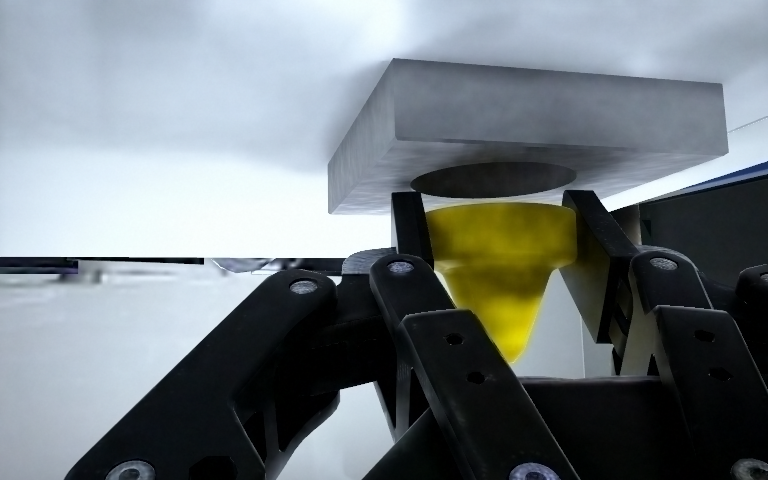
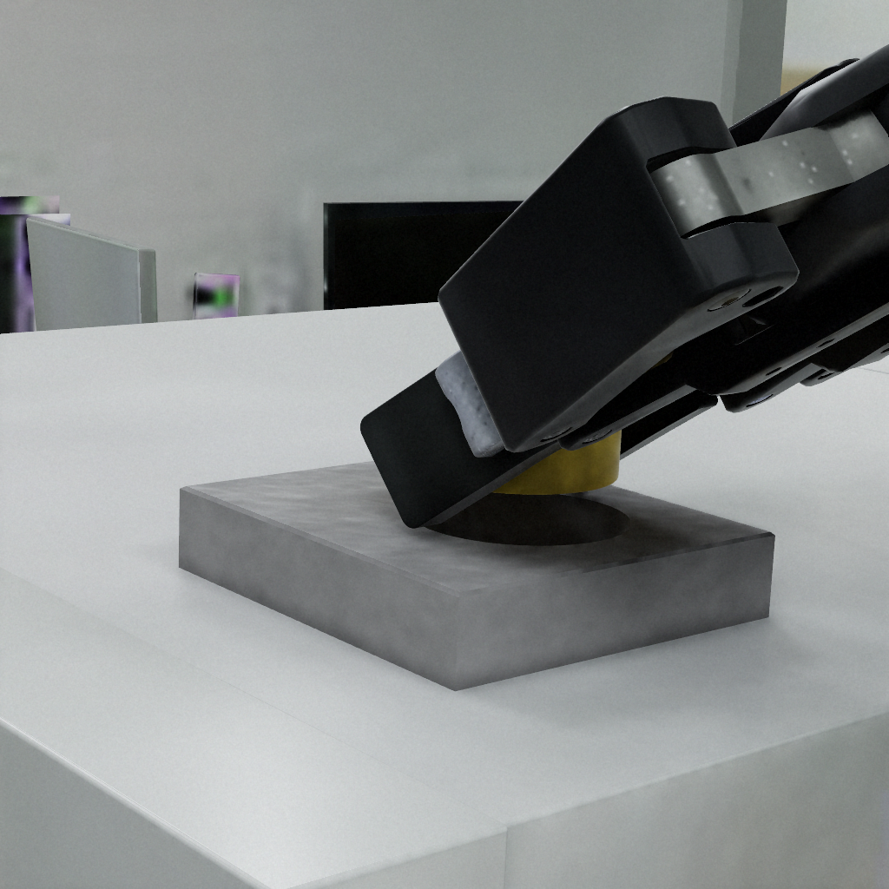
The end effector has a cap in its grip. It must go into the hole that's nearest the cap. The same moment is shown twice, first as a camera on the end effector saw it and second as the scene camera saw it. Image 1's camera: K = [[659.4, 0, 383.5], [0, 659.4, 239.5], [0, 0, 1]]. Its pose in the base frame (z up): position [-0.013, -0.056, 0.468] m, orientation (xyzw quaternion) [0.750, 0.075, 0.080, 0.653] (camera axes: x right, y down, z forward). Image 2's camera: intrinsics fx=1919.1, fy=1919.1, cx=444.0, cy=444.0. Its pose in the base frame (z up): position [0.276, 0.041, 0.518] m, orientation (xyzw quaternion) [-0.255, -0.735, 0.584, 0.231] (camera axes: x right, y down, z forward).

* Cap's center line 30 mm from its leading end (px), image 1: [498, 340]
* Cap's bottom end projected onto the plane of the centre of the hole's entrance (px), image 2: [509, 514]
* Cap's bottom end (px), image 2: [511, 470]
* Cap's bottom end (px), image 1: [494, 216]
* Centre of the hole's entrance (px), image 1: [492, 182]
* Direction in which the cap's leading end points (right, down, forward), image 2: [-0.05, 0.98, 0.20]
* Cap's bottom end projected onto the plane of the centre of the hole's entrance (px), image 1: [492, 184]
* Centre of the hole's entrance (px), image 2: [520, 516]
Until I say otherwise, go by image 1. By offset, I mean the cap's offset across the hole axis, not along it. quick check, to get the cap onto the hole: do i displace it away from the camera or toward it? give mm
toward the camera, 2.0 mm
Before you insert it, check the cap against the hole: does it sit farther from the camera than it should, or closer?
Farther
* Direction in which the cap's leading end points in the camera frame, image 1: [-0.01, -0.99, 0.13]
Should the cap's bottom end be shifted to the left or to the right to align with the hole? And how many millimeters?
Left, 0.2 mm
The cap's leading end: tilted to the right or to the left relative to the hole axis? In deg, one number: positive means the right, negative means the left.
1
